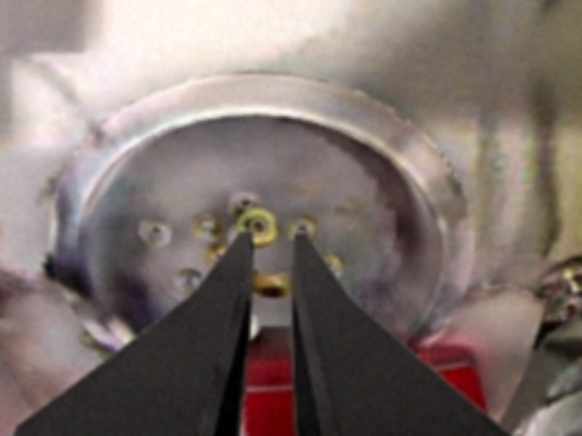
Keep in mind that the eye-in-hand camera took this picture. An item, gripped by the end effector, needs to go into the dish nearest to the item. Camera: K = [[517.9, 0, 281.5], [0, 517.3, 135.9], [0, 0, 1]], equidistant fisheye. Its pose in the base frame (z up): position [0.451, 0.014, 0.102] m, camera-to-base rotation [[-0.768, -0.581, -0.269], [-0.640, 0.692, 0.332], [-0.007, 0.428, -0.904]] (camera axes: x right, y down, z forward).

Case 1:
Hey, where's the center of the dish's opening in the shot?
x=258, y=285
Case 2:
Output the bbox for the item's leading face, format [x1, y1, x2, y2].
[250, 270, 295, 286]
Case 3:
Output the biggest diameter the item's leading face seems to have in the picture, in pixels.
46
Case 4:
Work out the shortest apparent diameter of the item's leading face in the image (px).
16
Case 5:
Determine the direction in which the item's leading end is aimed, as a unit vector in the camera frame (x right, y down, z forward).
[0.02, -0.81, 0.59]
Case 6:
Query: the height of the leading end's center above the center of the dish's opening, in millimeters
3
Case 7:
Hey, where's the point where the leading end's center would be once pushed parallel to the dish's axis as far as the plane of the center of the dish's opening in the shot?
x=273, y=271
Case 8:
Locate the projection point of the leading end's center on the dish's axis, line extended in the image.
x=257, y=293
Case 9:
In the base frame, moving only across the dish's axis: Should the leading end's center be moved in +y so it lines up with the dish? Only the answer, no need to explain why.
Yes
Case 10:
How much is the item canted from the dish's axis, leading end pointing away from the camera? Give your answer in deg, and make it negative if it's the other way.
-29
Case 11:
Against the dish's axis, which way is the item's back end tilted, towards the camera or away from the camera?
Away
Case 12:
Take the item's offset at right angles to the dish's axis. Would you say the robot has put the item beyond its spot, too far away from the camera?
No
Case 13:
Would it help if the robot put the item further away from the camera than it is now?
Yes
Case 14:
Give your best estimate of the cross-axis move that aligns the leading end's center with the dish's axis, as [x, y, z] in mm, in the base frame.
[-0.2, 6.1, 0.0]
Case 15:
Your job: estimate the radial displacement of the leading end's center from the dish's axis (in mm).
6
